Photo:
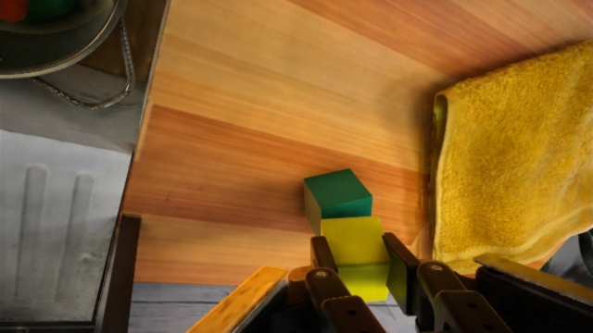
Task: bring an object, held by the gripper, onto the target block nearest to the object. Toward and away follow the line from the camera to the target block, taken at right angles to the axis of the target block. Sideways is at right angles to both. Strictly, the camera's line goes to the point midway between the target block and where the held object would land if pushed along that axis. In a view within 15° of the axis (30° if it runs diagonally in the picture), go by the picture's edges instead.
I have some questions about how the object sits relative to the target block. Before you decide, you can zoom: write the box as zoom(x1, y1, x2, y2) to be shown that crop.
zoom(270, 160, 410, 300)
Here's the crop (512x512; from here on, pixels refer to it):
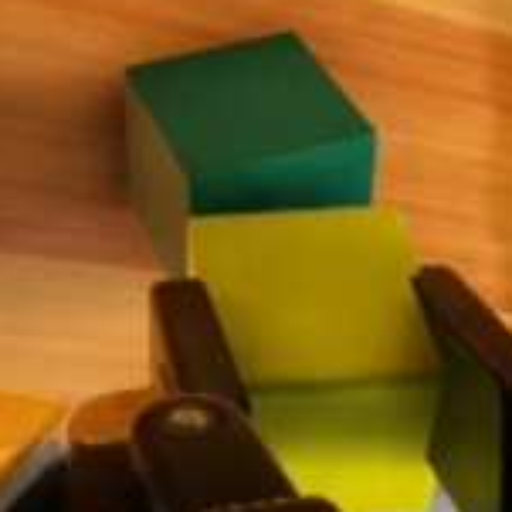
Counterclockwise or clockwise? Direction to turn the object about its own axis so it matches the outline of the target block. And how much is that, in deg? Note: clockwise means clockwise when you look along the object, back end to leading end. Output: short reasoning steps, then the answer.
Across its leading end, its midline runs from x=186, y=288 to x=387, y=276
Matched to the target block, that would run from x=186, y=289 to x=387, y=275
So it's rolled about 0°
Final answer: 0 degrees
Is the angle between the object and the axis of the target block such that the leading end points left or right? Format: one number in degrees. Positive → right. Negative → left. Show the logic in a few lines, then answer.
Leading end at x=286, y=282
20 mm back along its center line: x=313, y=396
If it were straight, that would be at x=351, y=386
The difference has a component of 37.2 px left
At about 7.6 px/mm, that's 37.2 / 7.6 = 4.9 mm
Its back end leans asin(4.9 / 20) = 14° that way, so its leading end points right
Final answer: 14
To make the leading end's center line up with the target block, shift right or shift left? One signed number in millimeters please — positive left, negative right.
-3.5
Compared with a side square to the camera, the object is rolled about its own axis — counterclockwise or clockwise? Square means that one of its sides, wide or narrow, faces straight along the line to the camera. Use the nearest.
Clockwise
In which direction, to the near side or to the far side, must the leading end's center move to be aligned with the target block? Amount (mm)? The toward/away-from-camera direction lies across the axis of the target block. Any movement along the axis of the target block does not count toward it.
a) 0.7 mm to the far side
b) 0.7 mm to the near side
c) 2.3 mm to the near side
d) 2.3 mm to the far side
c
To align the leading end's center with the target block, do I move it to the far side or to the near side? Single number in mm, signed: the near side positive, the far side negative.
2.3
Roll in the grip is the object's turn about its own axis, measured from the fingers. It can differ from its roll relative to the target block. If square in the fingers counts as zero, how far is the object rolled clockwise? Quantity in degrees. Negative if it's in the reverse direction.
-2
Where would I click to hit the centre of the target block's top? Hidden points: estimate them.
x=283, y=232
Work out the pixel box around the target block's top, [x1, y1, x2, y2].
[189, 131, 381, 327]
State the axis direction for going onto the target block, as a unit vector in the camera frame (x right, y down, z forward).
[-0.30, -0.52, 0.80]
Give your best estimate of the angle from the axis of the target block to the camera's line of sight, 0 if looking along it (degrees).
49 degrees
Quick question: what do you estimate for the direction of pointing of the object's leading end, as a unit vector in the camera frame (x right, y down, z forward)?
[-0.05, -0.58, 0.81]
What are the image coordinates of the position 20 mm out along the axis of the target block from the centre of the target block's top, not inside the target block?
x=346, y=329
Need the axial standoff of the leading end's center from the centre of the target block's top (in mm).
6.2 mm
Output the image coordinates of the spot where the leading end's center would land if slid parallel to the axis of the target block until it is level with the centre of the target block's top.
x=269, y=254
